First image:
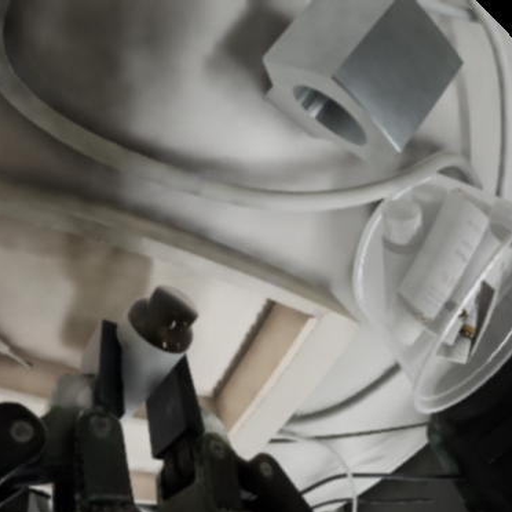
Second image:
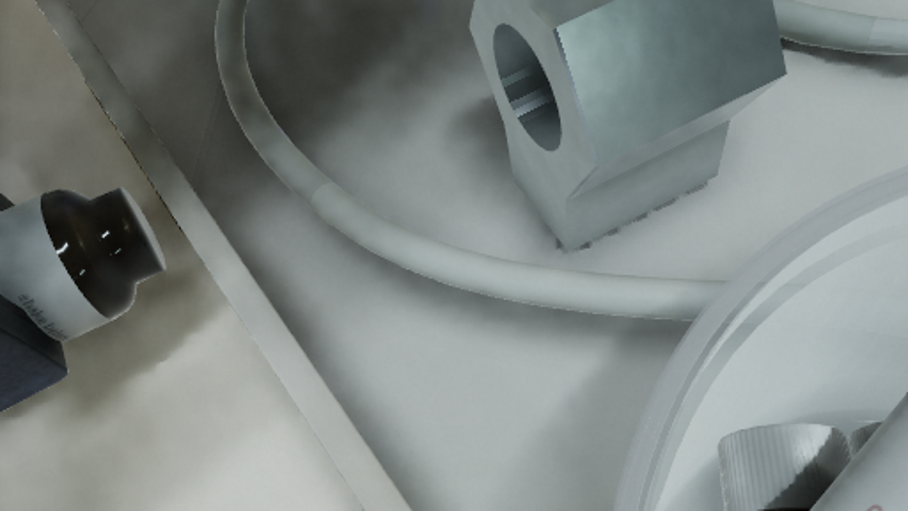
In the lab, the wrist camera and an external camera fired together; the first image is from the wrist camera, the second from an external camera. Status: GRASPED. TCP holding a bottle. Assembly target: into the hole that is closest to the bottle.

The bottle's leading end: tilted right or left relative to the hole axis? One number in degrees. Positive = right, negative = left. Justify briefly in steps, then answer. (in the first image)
Leading end at (177, 301)
30 mm back along its center line: (133, 363)
If it were straight, that would be at (132, 361)
The difference has a component of 1.5 px right
At about 2.76 px/mm, that's 1.5 / 2.76 = 0.5 mm
Its rear end leans asin(0.5 / 30) = 1° that way, so its leading end points left
Final answer: -1
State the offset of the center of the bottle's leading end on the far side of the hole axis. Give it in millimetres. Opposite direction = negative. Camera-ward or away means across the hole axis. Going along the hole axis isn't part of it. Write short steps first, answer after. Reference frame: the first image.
The first image: leading end at (177, 301), hole at (329, 115)
The second image: leading end at (143, 229), hole at (525, 89)
Let g be the gap along the axis, d the offset away from the first image's camera, and s the offset to the right in the first image
s ≈ -1.9 mm
In the first image it looks 67.5 mm out along the axis: 0.95 g + 0.32 d = 67.5
In the second image it looks -6.1 mm across the axis (down is positive): 0.9 d + 0.43 s = -6.1
Solving: g = 73.0 mm, d = -5.9 mm
Final answer: -5.9
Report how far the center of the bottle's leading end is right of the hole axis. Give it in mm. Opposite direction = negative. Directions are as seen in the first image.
-1.9
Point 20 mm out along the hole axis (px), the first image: (290, 165)
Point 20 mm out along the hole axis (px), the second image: (432, 133)
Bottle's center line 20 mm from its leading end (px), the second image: (29, 280)
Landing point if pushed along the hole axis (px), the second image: (514, 58)
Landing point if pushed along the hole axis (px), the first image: (328, 106)
